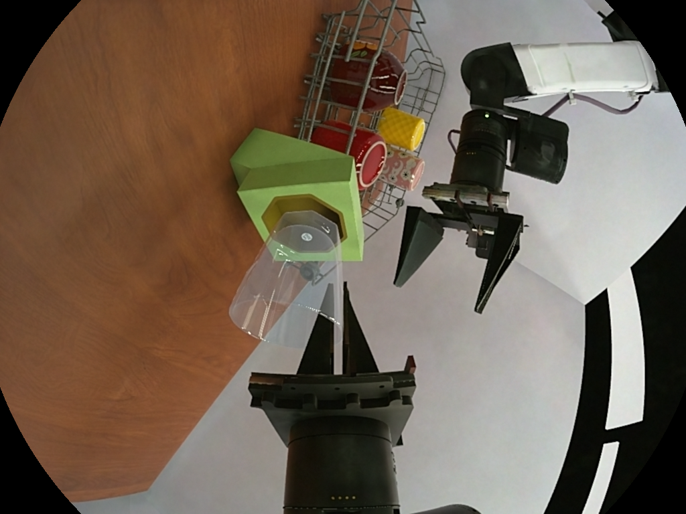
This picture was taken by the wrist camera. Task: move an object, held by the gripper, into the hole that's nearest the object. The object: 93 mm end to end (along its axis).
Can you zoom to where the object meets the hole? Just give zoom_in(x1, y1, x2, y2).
zoom_in(190, 100, 440, 350)
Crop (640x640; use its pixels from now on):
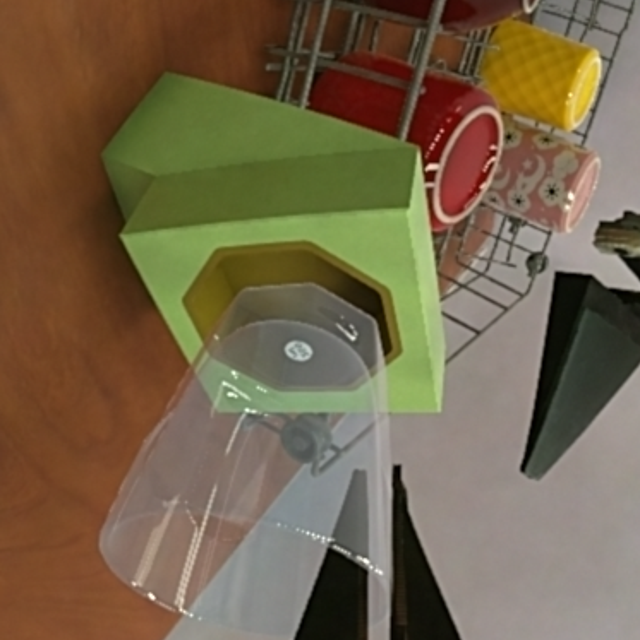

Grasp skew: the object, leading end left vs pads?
no

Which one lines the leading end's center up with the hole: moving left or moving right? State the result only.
left

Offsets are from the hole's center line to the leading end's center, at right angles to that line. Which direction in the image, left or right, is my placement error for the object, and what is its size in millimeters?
Right, 4.9 mm

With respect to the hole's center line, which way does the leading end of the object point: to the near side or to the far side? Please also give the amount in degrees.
far side, 4.0°
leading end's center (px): (299, 347)
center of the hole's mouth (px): (291, 325)
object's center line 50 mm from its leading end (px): (272, 461)
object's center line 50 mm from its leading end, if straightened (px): (269, 466)
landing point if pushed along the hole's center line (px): (304, 328)
